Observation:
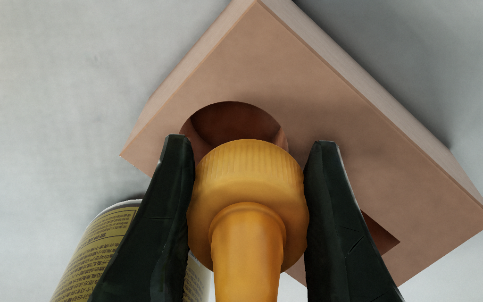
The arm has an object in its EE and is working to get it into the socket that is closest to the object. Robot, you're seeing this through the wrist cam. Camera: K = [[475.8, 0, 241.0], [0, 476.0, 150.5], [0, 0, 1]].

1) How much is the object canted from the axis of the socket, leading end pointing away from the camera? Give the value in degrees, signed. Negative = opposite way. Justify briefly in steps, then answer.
If it were straight, the object would be seen about 34° from end-on
It's seen about 31° from end-on
Its back end leans 34 - 31 = 3° closer to the camera, so its leading end points farther from the camera
Answer: 3
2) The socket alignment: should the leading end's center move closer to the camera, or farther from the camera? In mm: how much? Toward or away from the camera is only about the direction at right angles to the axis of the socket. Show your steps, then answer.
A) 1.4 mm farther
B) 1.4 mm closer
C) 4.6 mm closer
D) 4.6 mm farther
Leading end at [248, 190], socket at [232, 152]
Gap along the axis ≈ 11.4 mm
Pushed straight in, it lands at [249, 168]
Its miss has a component of 13.8 px farther from the camera
Scale that way ≈ 2.99 px/mm
Offset = 13.8 / 2.99 = 4.6 mm
Answer: C
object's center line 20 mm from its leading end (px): [247, 234]
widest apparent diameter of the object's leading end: 115 px
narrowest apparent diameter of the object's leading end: 99 px
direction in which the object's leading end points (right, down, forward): [0.02, -0.44, 0.90]
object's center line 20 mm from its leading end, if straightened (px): [246, 239]
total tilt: 4°
